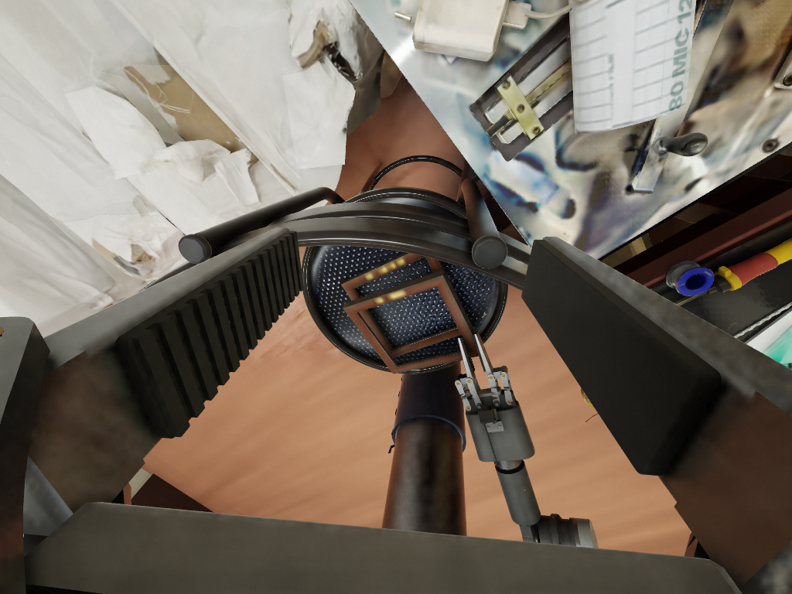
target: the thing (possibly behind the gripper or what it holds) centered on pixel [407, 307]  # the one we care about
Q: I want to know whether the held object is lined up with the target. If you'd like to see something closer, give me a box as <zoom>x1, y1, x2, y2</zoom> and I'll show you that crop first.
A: <zoom>340, 180, 570, 410</zoom>
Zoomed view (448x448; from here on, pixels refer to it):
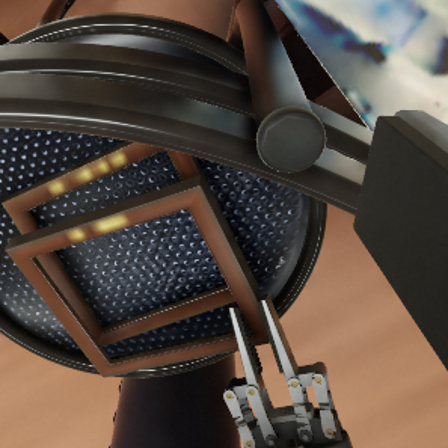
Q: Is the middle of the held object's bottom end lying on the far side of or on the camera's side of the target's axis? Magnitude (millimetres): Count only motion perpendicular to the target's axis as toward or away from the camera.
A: 13.5 mm to the far side
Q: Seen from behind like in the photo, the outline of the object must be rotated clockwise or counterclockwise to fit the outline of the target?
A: counterclockwise
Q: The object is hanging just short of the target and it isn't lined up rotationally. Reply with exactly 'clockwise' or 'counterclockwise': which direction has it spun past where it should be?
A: clockwise
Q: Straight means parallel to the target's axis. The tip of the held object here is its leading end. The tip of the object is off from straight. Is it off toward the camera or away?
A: toward
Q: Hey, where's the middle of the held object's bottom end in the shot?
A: x=145, y=285
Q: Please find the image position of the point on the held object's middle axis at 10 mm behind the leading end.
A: x=144, y=293
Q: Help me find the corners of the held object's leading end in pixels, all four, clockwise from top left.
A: x=8, y=238, x=201, y=174, x=276, y=329, x=105, y=366
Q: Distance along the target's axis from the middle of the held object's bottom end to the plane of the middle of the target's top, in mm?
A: Unclear at this size: roughly 15 to 72 mm. A closer look would help.
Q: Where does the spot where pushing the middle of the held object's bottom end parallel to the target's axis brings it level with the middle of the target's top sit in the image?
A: x=148, y=264
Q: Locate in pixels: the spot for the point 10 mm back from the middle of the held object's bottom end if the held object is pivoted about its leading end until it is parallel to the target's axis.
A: x=144, y=291
